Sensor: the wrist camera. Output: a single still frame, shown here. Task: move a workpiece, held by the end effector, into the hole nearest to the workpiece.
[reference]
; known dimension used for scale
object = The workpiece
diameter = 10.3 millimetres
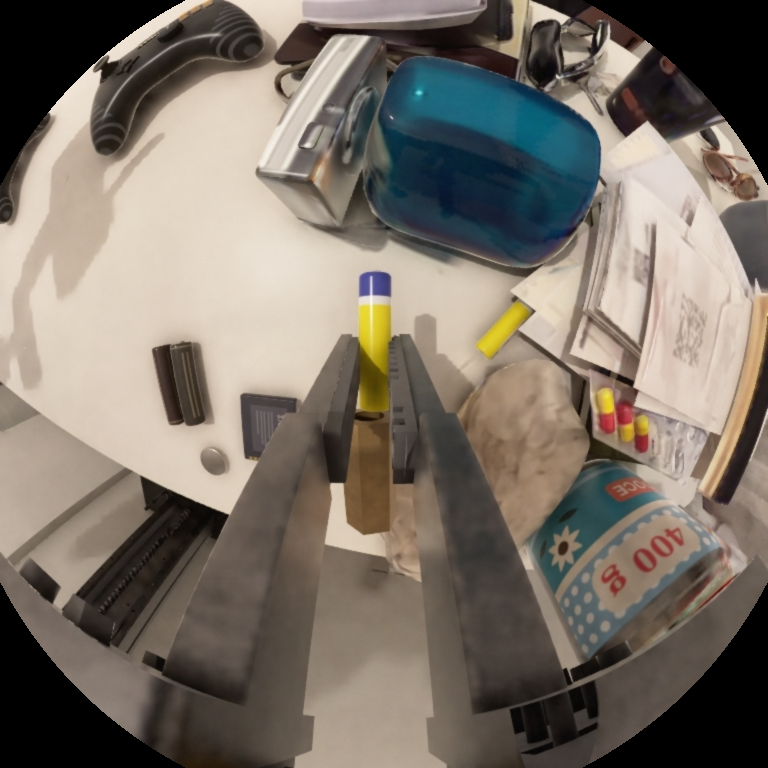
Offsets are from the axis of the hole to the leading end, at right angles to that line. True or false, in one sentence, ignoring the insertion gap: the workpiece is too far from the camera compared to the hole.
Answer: False, it is not too far from the camera.
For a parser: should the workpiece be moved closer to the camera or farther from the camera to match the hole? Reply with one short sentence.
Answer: It should be moved farther from the camera.
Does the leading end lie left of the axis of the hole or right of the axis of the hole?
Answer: Right
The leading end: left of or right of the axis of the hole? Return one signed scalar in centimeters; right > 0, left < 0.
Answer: 0.24
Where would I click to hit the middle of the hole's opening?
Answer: (368, 415)
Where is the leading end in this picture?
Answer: (375, 409)
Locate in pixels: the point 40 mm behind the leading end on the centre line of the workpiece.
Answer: (375, 283)
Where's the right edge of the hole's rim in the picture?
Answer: (384, 415)
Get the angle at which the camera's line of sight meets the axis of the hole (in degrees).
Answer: 71 degrees
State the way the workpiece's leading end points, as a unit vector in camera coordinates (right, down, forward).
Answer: [0.00, 0.99, 0.15]
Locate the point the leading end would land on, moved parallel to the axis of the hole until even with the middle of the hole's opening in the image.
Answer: (375, 419)
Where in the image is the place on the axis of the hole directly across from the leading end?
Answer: (367, 406)
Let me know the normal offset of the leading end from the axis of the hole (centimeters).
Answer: 0.44 cm
